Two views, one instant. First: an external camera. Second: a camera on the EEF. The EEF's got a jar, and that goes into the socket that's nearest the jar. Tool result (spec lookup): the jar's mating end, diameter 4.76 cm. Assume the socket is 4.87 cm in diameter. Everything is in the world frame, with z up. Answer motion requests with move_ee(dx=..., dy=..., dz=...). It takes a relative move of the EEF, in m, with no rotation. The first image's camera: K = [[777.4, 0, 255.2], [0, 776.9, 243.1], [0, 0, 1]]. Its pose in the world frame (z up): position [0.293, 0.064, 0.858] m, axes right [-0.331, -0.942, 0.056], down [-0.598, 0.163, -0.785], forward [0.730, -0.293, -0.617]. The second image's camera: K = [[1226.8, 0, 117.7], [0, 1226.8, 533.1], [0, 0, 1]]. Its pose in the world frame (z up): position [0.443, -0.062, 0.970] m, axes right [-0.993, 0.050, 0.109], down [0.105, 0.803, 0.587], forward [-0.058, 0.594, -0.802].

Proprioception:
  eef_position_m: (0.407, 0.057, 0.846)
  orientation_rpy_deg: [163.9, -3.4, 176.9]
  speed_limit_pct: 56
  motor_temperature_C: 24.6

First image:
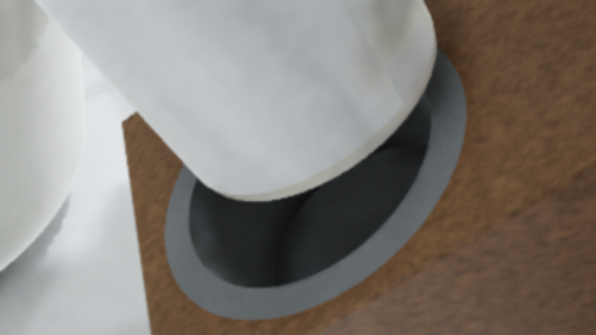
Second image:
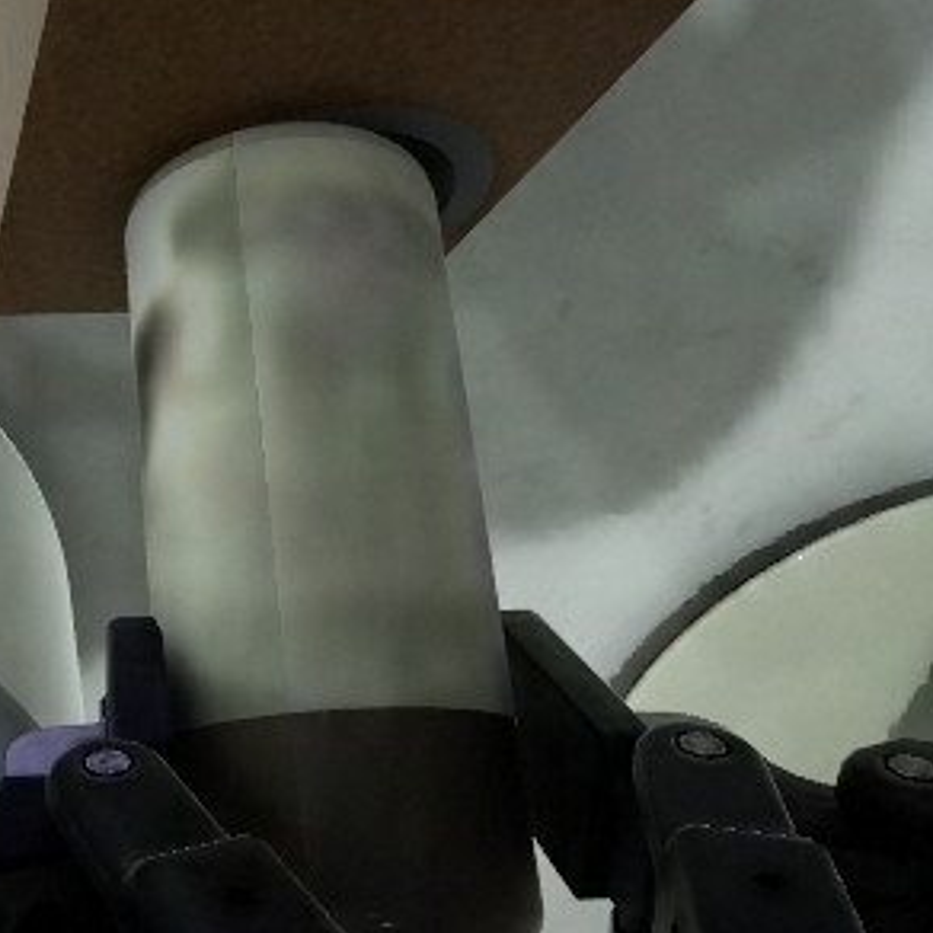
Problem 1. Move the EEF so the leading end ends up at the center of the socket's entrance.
move_ee(dx=-0.006, dy=0.005, dz=-0.008)
